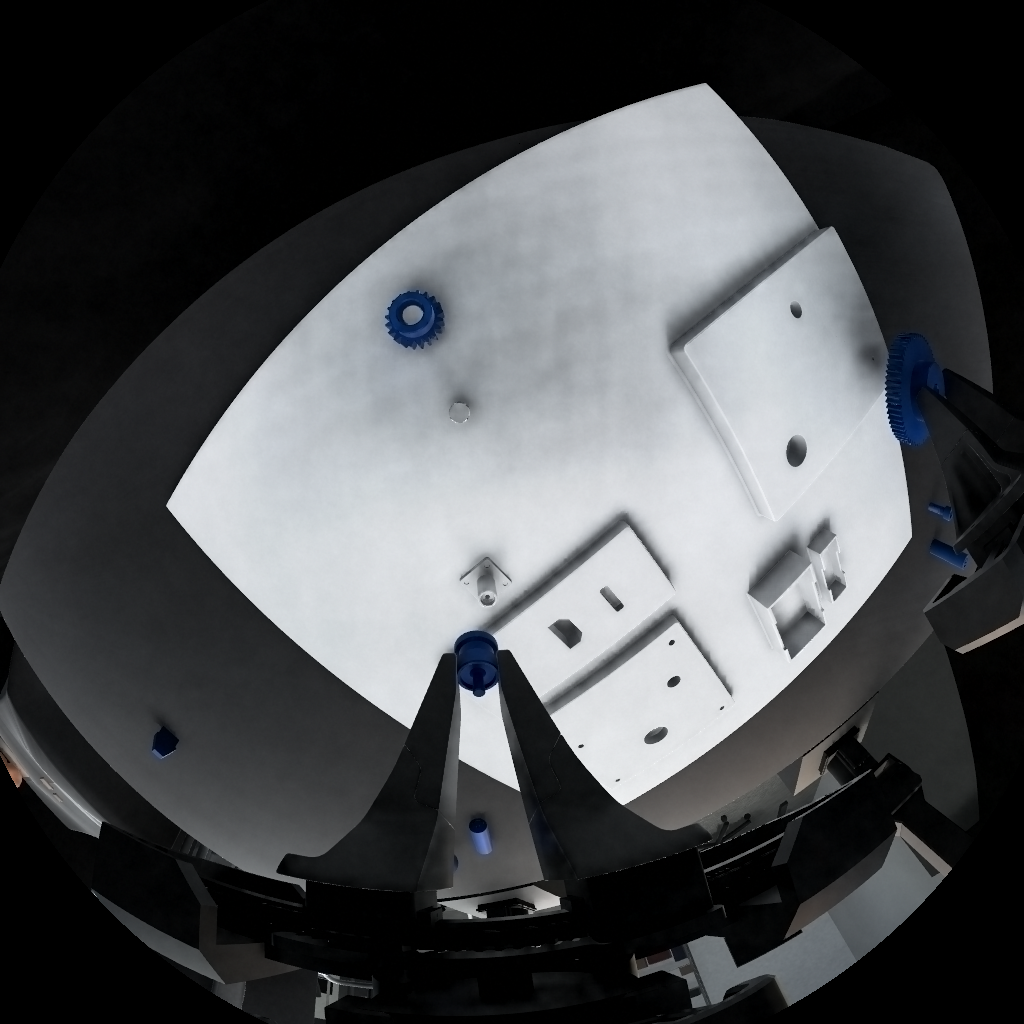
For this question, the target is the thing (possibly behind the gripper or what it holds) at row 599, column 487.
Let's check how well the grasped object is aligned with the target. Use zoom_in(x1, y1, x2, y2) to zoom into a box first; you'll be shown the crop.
zoom_in(390, 580, 550, 740)
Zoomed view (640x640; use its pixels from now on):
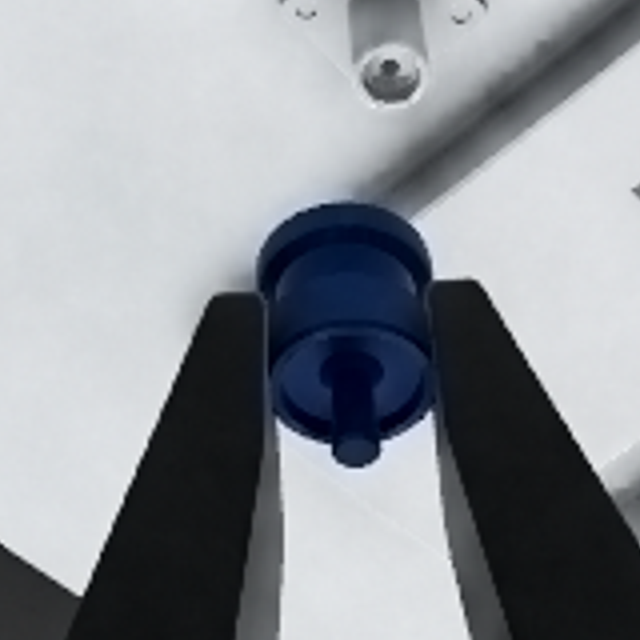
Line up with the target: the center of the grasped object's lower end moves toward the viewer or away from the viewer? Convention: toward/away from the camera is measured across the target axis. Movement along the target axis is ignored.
Away
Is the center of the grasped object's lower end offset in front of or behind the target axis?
In front
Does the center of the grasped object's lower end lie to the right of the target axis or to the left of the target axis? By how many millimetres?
Left, 6 mm
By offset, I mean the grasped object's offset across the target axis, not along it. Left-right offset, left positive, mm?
6 mm
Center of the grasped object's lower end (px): [343, 268]
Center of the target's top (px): [391, 77]
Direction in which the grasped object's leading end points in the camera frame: [-0.12, -0.32, 0.94]
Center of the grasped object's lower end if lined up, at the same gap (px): [417, 291]
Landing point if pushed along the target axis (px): [332, 55]
